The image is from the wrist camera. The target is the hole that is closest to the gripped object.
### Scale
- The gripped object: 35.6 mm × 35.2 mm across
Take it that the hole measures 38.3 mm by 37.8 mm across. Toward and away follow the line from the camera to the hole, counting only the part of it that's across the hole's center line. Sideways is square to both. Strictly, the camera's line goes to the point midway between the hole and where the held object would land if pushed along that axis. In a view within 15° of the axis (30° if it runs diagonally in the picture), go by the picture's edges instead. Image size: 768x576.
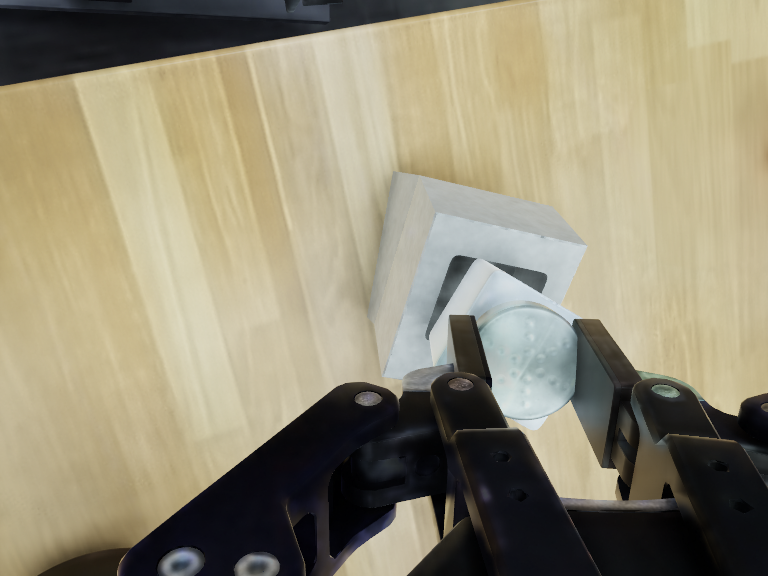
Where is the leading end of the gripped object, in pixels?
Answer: [493, 321]
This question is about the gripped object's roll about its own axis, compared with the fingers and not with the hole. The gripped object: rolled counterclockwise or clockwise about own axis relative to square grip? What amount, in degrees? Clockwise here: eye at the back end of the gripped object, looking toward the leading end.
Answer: Clockwise, 29 degrees
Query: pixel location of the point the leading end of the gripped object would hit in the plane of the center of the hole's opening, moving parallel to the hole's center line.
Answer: [486, 307]
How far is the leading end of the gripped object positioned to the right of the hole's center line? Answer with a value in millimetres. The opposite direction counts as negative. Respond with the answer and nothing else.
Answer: 0
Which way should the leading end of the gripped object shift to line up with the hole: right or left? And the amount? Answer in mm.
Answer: 0 mm
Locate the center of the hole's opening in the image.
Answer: [485, 307]
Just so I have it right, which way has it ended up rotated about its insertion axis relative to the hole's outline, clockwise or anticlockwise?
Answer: Clockwise
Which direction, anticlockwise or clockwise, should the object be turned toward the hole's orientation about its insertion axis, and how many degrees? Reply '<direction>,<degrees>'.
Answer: anticlockwise,16
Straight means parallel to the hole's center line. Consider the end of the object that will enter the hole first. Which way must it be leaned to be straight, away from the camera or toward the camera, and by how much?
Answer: Toward the camera, 24°
